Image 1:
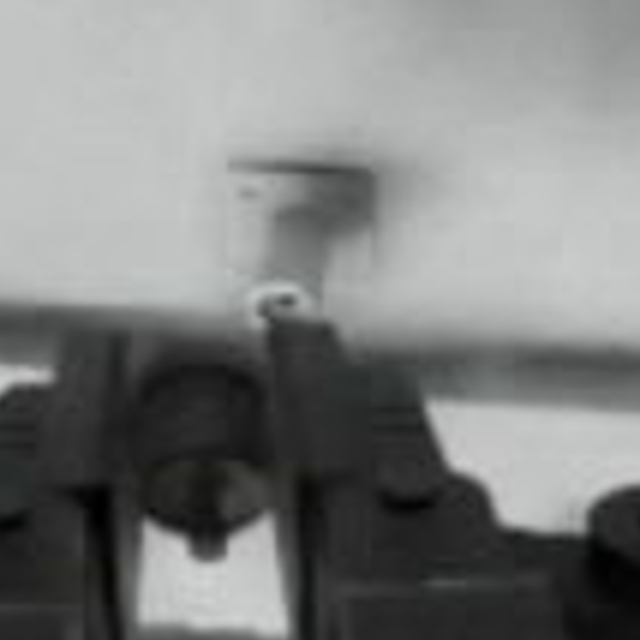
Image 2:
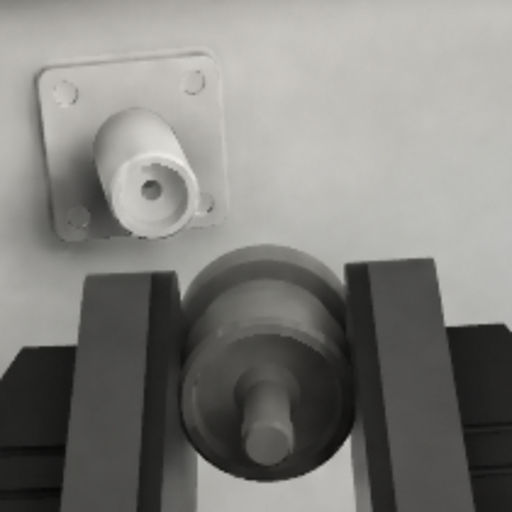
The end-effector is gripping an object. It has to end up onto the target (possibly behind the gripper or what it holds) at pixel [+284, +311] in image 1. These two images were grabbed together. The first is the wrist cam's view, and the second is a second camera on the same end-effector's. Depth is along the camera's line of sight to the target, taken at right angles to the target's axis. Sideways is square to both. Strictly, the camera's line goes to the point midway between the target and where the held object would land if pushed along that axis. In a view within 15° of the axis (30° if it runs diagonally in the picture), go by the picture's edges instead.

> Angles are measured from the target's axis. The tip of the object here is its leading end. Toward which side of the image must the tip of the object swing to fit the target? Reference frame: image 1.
Right
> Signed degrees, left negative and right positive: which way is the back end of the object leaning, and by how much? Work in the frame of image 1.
+10°
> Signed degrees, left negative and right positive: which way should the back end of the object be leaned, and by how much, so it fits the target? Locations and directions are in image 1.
-10°
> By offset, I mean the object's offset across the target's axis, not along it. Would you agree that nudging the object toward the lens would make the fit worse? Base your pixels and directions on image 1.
Yes
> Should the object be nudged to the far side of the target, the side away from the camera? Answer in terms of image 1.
Yes
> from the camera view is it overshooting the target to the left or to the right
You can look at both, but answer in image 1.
to the left
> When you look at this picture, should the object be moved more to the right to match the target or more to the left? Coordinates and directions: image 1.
right
